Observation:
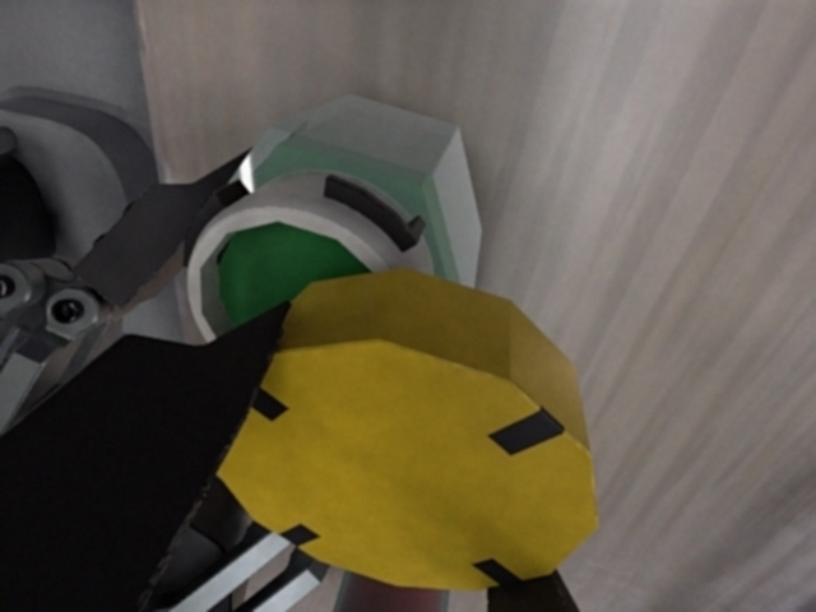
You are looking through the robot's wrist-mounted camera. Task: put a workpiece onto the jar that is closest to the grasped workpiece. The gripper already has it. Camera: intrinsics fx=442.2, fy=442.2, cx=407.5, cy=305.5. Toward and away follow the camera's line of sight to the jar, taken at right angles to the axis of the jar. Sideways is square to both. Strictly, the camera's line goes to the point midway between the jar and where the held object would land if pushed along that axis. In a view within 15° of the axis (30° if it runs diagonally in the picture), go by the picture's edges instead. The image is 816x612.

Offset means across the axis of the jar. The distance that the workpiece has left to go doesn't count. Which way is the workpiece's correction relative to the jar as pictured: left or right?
Left
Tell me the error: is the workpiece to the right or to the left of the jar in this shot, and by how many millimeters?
To the right, 26.4 millimeters
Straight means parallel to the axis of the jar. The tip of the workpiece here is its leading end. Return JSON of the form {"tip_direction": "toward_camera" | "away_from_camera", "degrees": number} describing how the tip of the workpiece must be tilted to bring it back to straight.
{"tip_direction": "away_from_camera", "degrees": 3}
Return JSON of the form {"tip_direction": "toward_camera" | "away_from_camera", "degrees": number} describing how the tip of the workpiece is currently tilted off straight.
{"tip_direction": "toward_camera", "degrees": 3}
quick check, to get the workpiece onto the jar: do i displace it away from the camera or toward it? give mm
toward the camera, 6.3 mm
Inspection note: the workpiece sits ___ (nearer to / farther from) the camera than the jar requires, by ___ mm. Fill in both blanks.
Farther from, 6.3 mm
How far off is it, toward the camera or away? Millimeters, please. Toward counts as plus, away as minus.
-6.3 mm
